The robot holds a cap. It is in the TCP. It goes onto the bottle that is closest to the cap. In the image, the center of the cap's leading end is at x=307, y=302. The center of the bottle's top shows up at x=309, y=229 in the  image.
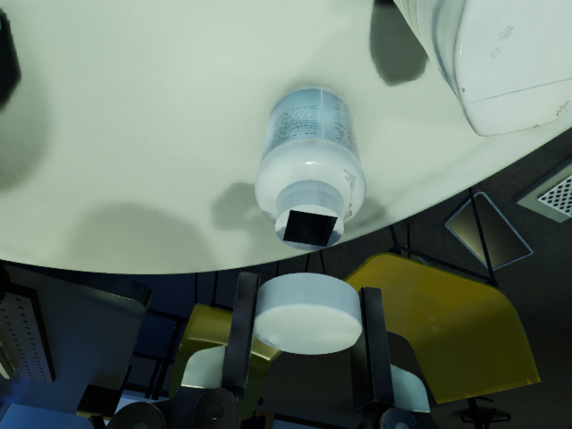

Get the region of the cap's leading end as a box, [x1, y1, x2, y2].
[255, 273, 359, 325]

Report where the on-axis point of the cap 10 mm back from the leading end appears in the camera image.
x=306, y=327

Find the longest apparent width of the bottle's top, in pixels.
68 px

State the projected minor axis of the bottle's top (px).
45 px

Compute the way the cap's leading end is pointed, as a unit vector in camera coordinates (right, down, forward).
[0.06, -0.71, 0.70]

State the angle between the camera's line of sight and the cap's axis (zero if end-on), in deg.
60.8°

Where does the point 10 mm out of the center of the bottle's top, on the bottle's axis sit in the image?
x=309, y=246

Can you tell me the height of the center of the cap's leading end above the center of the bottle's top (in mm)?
35.4 mm

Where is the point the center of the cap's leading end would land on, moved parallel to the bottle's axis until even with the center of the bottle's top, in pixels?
x=308, y=232

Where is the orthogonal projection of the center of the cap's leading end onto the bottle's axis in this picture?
x=308, y=299

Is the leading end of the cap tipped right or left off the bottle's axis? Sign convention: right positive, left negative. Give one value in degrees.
0.1

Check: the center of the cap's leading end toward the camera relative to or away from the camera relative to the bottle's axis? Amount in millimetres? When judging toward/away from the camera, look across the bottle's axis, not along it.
away, 2.1 mm

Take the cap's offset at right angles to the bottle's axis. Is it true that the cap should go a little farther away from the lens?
No
